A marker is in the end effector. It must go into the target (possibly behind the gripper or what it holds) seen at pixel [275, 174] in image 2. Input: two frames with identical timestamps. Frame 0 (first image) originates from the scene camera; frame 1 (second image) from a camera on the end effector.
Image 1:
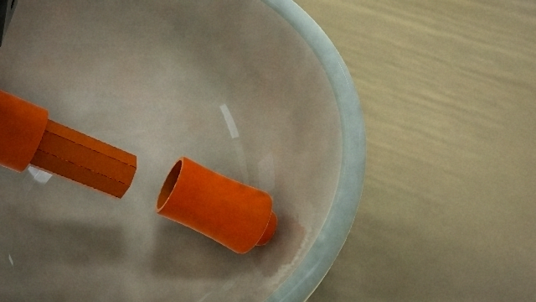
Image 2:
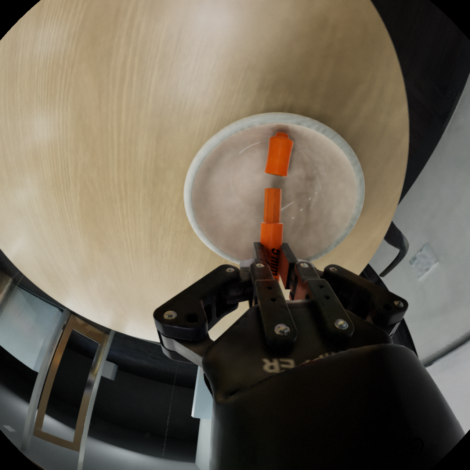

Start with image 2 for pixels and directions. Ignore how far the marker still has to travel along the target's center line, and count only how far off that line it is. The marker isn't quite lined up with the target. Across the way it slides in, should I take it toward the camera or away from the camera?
toward
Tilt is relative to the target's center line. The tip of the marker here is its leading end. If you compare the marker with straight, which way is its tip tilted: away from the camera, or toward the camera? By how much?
Away from the camera, 7 degrees
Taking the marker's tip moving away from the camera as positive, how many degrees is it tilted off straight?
7°
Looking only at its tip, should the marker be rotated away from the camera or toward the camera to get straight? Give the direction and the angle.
Toward the camera, 7°
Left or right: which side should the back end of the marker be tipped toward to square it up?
Left
